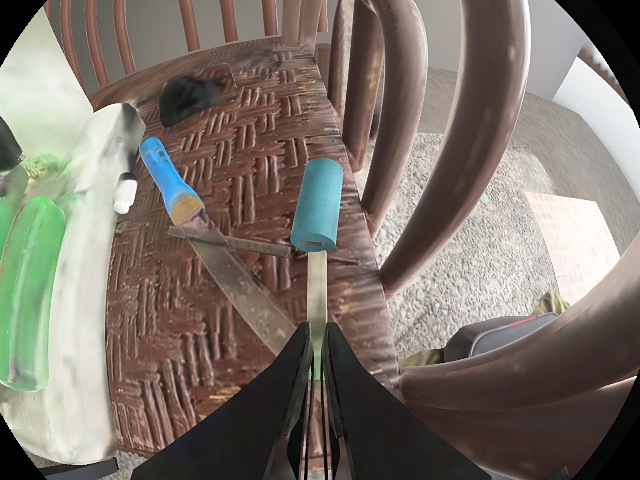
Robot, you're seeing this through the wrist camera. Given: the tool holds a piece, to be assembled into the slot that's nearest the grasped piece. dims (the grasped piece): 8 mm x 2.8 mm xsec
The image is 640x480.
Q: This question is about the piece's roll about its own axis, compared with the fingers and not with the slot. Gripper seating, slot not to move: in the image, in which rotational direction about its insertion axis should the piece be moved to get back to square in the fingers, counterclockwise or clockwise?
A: Clockwise

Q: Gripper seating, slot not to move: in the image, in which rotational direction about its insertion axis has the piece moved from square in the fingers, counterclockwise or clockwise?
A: Counterclockwise

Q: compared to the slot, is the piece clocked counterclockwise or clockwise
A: counterclockwise

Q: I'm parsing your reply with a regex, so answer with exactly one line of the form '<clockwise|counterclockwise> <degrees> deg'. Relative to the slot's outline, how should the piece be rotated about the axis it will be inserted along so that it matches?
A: clockwise 13 deg

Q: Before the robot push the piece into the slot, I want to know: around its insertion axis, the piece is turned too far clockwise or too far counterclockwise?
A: Too far counterclockwise

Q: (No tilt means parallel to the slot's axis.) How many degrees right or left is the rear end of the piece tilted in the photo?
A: 7° right.

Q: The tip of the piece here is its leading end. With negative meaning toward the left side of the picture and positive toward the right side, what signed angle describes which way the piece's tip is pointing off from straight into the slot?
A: -7°

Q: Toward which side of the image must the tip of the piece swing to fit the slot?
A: Right

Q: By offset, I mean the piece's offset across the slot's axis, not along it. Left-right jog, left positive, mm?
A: 3 mm

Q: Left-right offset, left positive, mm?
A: -3 mm

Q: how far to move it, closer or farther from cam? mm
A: closer, 2 mm

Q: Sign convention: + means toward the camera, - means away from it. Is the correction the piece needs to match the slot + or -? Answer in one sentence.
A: The correction is +.
